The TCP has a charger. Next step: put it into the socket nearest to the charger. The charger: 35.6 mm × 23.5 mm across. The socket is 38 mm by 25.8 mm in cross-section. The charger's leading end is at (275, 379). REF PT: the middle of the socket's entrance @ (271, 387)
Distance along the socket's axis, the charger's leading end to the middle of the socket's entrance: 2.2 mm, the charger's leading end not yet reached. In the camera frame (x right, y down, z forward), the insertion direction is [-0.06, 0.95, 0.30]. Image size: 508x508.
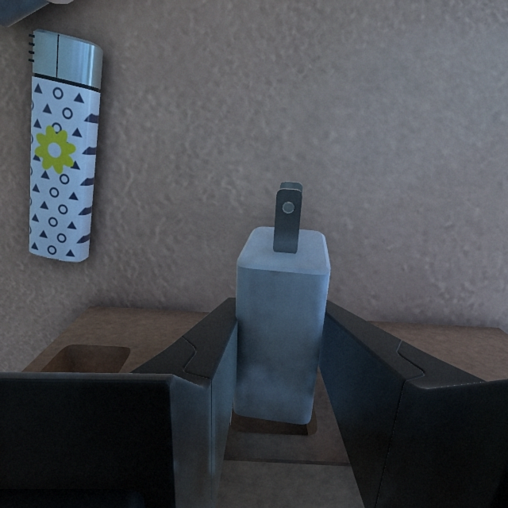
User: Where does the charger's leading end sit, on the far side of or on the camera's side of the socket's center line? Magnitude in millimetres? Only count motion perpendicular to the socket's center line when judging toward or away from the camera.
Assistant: 1.5 mm to the far side
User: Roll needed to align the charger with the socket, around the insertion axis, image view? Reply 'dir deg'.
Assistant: ccw 7.5
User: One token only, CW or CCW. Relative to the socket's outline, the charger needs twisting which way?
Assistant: CCW
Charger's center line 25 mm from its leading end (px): (280, 314)
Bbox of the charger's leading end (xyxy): [230, 343, 312, 428]
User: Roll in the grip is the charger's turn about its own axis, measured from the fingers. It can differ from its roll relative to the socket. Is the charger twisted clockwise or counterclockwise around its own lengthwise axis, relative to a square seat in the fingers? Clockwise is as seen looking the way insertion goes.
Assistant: Clockwise
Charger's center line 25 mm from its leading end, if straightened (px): (281, 312)
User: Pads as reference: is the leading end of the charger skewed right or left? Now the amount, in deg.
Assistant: 0.0°
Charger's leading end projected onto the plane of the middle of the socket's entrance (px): (275, 385)
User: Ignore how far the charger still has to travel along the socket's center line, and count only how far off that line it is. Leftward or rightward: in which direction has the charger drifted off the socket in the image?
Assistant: Rightward
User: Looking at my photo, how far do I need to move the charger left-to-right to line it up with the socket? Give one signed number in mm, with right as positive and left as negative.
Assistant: -1.1 mm
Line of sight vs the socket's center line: 51.1°
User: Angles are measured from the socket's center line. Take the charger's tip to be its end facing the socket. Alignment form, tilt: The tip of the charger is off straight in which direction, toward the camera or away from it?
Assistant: The tip is off straight by 3.0° away from the camera.
